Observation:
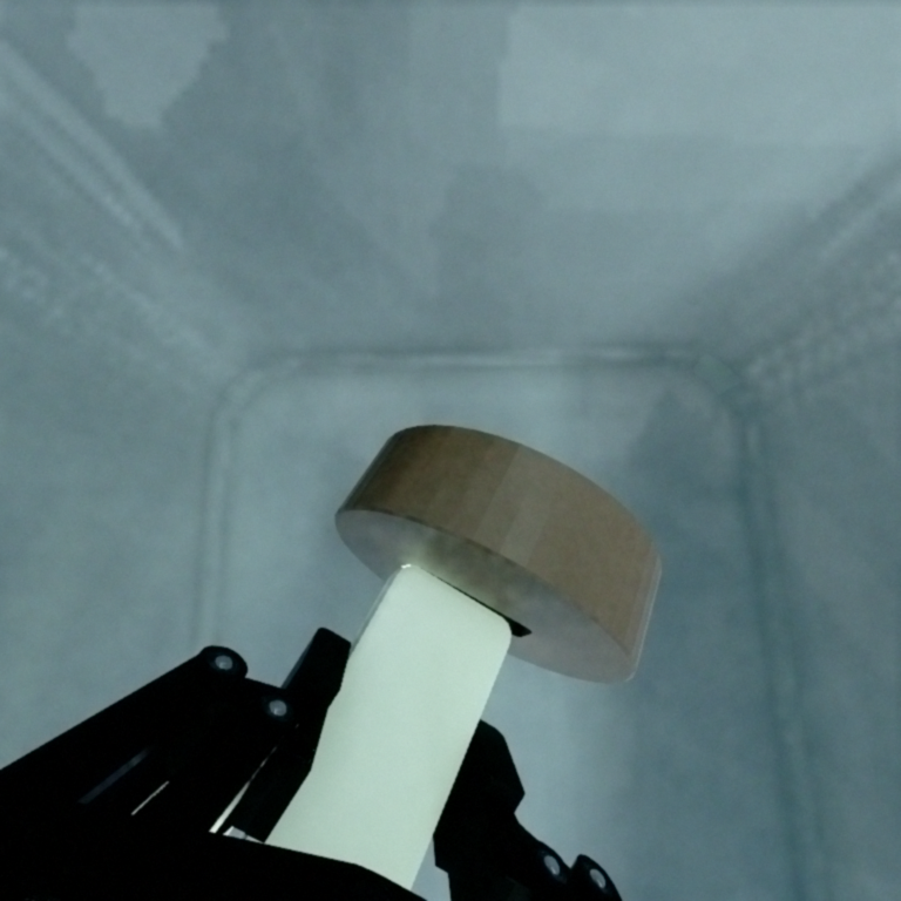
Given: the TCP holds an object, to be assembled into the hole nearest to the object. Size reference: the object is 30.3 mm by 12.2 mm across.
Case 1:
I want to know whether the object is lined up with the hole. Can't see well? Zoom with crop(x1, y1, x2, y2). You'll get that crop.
crop(270, 460, 690, 880)
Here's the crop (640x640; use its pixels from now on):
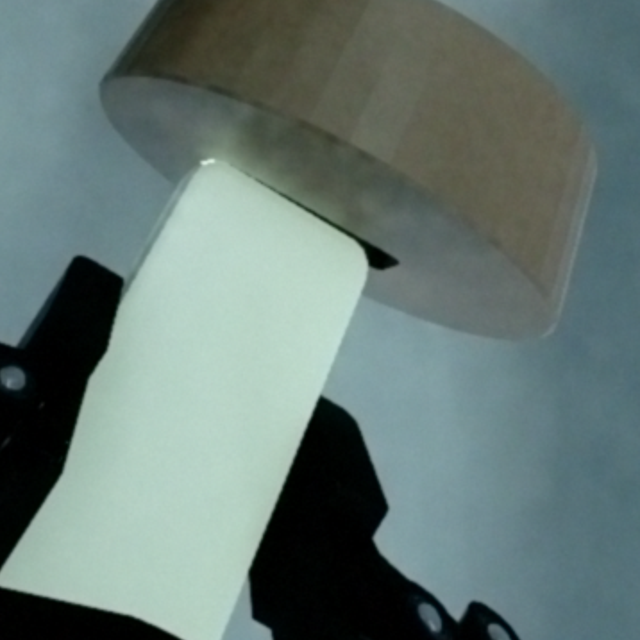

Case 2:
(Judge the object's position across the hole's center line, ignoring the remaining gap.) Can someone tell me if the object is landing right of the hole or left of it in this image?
It's landing left of it.

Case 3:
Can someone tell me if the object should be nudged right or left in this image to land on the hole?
It should be nudged right.

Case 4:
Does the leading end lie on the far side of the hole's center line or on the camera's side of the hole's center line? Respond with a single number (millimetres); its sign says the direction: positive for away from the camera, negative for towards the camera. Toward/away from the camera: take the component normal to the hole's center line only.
-5

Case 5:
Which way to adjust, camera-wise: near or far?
Far.

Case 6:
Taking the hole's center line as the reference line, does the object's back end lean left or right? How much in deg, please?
0°

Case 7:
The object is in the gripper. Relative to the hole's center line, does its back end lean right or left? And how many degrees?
0°

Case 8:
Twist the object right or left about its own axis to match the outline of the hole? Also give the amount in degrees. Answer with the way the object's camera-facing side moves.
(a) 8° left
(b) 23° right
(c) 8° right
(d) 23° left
a

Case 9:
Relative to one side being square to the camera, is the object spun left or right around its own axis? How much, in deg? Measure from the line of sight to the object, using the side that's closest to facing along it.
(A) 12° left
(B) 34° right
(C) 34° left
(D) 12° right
D

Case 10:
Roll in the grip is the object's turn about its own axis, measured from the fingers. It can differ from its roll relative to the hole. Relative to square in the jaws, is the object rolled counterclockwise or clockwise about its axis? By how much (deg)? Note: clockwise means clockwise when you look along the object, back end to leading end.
counterclockwise, 3°

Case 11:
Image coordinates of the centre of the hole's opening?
[302, 217]

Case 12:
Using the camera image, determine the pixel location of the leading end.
[282, 204]

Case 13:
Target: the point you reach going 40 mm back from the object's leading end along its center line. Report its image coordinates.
[141, 492]

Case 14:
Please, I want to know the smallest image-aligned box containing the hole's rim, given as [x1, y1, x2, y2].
[214, 158, 404, 271]

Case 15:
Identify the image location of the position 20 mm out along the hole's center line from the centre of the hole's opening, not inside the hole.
[243, 342]

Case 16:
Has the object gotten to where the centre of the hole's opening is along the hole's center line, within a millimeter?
yes

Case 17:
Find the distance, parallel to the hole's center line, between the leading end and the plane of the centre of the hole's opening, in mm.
1 mm

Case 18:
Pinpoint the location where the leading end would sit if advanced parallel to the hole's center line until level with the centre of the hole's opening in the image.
[285, 199]
